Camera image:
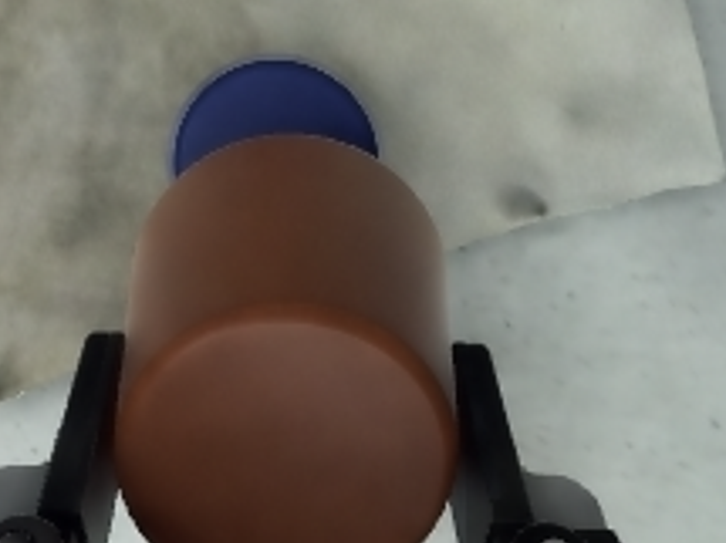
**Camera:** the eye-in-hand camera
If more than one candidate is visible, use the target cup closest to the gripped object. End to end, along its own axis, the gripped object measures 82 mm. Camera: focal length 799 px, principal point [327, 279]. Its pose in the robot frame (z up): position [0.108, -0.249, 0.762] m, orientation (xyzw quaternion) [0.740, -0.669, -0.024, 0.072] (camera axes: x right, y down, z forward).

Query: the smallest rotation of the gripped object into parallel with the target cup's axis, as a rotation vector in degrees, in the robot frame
[0, 11, 0]
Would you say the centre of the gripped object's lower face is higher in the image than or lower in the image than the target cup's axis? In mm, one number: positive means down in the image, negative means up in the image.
31.0
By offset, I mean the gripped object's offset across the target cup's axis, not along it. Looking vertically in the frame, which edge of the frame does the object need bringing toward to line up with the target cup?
The top edge
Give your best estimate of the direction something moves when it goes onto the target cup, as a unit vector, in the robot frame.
[0.00, 0.00, -1.00]
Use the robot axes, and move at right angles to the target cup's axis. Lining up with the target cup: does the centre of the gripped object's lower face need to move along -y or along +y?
+y
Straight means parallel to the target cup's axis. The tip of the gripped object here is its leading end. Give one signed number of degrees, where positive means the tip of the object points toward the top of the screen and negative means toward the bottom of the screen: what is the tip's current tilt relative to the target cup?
11
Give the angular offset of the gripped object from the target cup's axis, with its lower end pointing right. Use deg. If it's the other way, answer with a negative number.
1
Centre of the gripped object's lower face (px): [290, 289]
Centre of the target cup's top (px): [276, 164]
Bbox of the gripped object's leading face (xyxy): [134, 133, 445, 426]
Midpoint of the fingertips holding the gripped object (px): [290, 356]
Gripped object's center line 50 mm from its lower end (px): [289, 377]
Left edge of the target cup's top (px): [174, 164]
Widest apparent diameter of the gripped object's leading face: 311 px
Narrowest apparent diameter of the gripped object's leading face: 292 px
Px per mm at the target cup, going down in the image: 3.9
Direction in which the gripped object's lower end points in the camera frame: [-0.04, -0.33, 0.94]
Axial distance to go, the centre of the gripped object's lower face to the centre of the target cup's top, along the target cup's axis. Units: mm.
Unclear from nearly end-on: roughly 5 to 27 mm. A side view would settle it.
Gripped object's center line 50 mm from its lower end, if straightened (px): [295, 329]
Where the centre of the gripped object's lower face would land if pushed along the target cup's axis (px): [290, 282]
